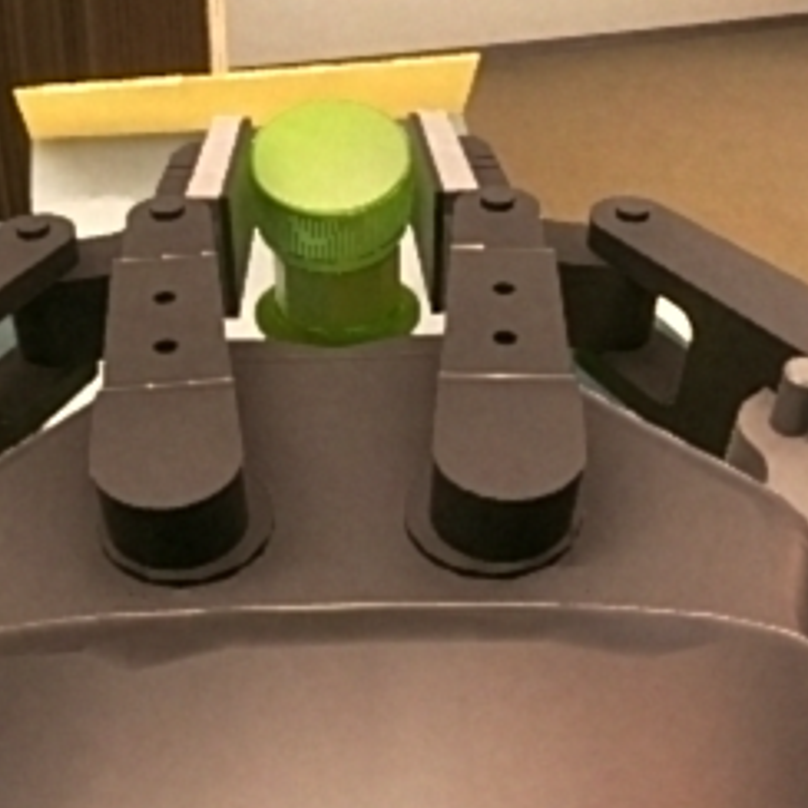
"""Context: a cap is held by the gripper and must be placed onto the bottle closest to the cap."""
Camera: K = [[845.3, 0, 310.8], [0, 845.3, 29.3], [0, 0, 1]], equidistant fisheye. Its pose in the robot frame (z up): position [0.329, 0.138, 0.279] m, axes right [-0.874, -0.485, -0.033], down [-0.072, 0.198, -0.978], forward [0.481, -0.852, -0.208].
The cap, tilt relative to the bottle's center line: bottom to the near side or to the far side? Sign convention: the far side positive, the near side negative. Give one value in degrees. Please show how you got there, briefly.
If it were straight, the cap would be seen about 66° from end-on
It's seen about 40° from end-on
Its top leans 66 - 40 = 26° to the near side, so its bottom points to the far side
Answer: 26

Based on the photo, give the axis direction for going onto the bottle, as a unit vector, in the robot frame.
[0.00, 0.00, -1.00]

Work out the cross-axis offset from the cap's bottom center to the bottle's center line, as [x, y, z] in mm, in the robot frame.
[-0.5, -0.2, 0.0]

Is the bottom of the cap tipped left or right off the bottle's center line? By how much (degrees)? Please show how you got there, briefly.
Bottom at [332, 208]
10 mm back along its center line: [331, 173]
If it were straight, that would be at [331, 159]
The difference has a component of 0.3 px left
At about 5.44 px/mm, that's 0.3 / 5.44 = 0.1 mm
Its top leans asin(0.1 / 10) = 1° that way, so its bottom points right
Answer: 1° right

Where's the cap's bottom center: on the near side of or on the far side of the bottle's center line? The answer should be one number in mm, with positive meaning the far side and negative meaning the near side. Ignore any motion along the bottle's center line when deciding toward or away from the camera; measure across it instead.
0.1
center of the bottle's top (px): [336, 245]
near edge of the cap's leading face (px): [334, 272]
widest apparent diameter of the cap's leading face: 158 px
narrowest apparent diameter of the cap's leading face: 121 px
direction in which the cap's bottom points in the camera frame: [0.04, 0.78, 0.62]
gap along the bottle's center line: 8.0 mm
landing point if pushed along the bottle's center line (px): [333, 245]
